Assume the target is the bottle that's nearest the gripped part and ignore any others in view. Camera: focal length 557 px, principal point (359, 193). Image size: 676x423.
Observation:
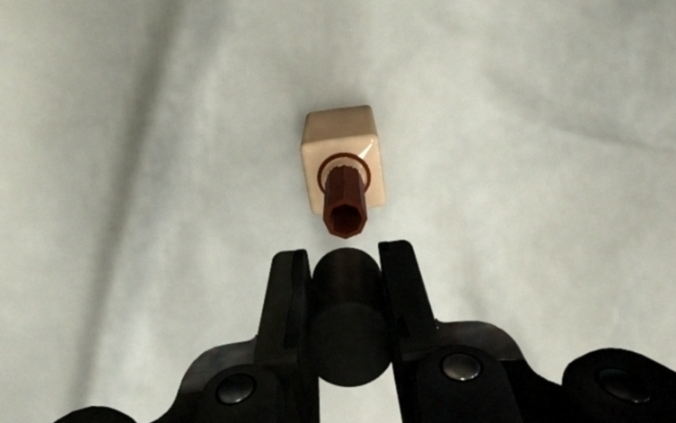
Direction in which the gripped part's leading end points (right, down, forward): [-0.03, -0.18, 0.98]
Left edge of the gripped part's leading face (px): (311, 281)
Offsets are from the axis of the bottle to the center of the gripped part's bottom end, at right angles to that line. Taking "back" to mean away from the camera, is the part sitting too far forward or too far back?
too far back
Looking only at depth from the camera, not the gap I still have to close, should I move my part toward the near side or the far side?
Toward the near side.
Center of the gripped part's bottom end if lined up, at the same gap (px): (346, 272)
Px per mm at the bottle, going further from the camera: 3.1
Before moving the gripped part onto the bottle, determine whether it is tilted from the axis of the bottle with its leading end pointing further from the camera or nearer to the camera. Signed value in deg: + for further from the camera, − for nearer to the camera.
13
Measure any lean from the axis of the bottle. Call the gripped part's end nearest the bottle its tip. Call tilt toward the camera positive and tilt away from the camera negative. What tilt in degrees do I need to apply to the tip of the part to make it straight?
+13°
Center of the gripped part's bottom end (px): (347, 280)
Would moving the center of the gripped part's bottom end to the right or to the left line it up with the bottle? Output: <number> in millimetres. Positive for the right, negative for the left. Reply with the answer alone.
0
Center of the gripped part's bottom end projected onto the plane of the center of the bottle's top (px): (345, 226)
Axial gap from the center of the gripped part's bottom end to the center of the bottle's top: 29 mm
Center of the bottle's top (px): (345, 219)
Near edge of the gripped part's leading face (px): (346, 246)
